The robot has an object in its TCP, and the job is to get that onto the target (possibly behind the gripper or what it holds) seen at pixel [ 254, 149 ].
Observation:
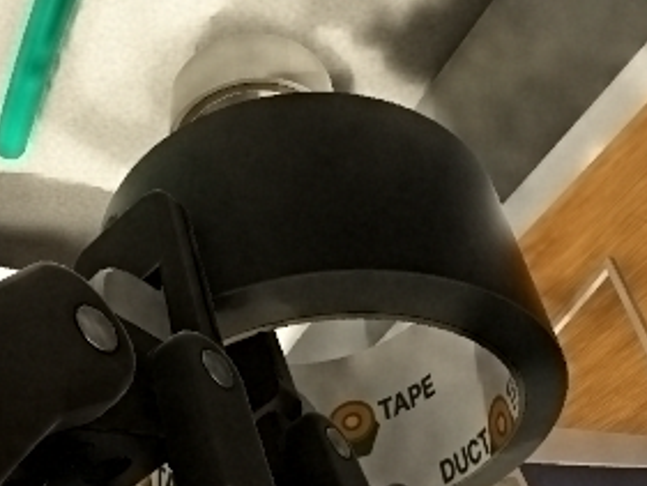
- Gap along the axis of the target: 40.7 mm
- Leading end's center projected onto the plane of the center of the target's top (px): [287, 152]
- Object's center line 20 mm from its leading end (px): [310, 331]
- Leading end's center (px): [302, 265]
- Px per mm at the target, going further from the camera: 2.8
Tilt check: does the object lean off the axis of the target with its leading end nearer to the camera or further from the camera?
Further
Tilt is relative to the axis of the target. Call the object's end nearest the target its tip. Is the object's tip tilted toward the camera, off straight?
No.
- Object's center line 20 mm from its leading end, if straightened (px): [312, 335]
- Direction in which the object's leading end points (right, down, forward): [-0.15, -0.75, 0.64]
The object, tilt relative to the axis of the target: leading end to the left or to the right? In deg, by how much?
1.1° right
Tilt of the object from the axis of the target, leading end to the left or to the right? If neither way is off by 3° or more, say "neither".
neither
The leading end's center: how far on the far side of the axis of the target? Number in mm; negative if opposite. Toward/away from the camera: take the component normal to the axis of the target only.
2.3
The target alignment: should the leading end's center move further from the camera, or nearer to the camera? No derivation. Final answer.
Nearer
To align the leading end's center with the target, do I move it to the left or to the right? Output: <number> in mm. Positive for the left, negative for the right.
8.9
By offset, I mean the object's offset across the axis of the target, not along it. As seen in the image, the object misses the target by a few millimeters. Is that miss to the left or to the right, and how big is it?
To the right, 8.9 mm
